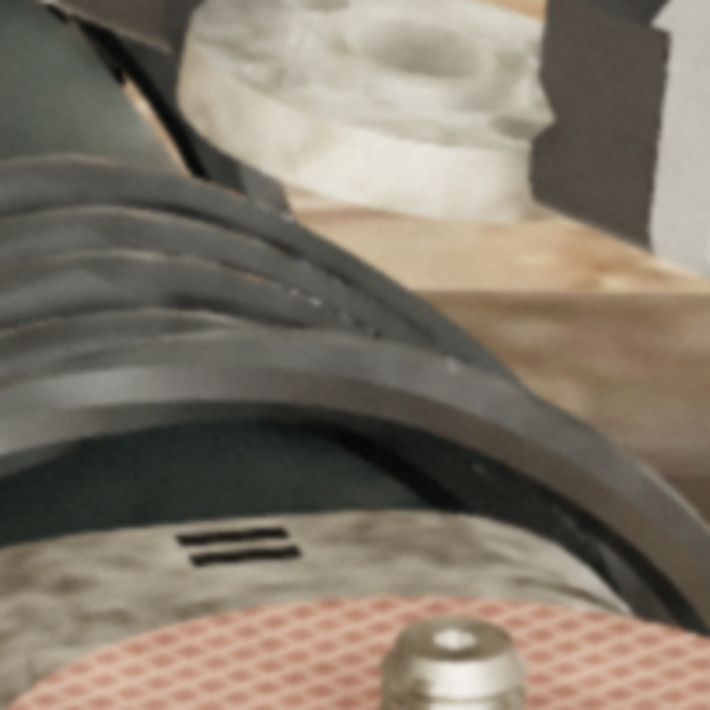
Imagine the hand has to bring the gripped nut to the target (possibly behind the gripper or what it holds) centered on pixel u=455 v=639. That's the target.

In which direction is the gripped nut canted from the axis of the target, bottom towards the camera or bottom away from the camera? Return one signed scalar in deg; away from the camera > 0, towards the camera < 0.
-1
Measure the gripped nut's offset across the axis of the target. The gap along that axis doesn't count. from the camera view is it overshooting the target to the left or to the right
to the left
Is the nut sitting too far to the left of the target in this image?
Yes
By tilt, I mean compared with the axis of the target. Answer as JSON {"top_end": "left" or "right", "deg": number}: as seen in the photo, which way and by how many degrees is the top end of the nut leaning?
{"top_end": "right", "deg": 8}
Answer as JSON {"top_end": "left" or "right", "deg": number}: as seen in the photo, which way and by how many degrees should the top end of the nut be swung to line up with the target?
{"top_end": "left", "deg": 8}
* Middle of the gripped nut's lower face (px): (403, 134)
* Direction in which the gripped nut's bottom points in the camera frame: [-0.18, 0.92, 0.36]
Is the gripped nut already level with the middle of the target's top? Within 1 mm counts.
No
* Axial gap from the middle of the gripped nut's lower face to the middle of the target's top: 35.5 mm
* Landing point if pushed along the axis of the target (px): (384, 633)
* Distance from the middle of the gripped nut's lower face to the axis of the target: 4.7 mm
